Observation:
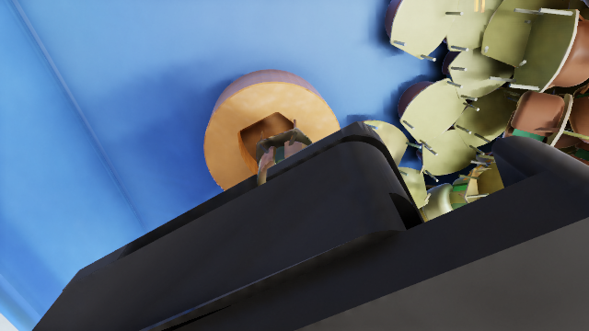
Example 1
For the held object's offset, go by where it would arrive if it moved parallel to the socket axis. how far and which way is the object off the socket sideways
7 mm right
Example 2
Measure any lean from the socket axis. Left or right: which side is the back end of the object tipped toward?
Left
